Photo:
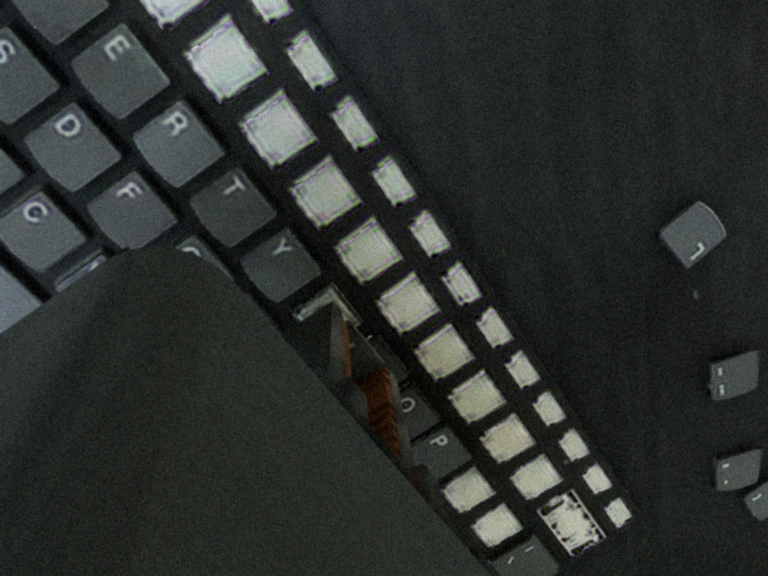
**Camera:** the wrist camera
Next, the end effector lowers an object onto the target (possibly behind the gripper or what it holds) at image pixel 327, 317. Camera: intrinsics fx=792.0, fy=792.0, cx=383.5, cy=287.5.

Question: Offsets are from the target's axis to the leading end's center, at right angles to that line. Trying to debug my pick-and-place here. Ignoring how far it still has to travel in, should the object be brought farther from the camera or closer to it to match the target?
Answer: Closer
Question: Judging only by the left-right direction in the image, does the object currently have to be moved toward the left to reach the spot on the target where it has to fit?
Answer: Yes
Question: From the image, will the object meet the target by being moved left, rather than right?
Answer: Yes
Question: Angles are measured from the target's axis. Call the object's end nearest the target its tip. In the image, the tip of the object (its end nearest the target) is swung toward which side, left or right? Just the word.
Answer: right
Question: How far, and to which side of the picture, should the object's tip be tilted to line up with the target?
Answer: 6.8° to the left
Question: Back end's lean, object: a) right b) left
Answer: b
